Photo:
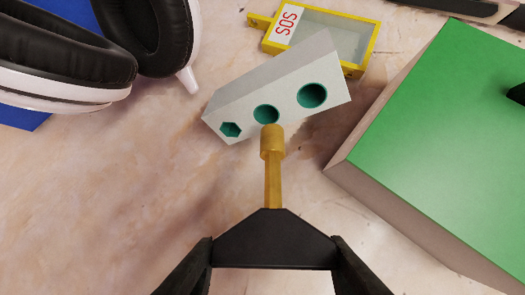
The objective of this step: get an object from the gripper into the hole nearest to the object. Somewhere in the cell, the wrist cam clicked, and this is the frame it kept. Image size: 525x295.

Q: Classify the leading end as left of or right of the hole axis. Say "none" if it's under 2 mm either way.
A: right

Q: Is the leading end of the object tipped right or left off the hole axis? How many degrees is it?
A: left, 6°

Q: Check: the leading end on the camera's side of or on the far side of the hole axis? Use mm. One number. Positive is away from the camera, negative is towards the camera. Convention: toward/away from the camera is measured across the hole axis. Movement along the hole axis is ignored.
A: -2

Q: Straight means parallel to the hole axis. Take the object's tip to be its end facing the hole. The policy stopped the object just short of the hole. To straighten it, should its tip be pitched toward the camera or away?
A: Its tip should be pitched away from the camera.

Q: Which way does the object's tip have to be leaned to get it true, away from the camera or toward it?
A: Away

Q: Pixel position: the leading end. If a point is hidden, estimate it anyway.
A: [272, 129]

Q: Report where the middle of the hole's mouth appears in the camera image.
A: [266, 115]

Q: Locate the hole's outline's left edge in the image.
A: [254, 113]

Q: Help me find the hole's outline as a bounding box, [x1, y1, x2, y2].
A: [254, 105, 278, 124]

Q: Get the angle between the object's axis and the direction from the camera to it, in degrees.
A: 54°

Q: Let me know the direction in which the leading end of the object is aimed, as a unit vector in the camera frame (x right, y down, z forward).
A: [0.02, -0.86, 0.51]

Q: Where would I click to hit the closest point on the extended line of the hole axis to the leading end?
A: [263, 130]

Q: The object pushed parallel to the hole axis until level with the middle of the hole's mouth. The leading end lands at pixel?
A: [273, 113]
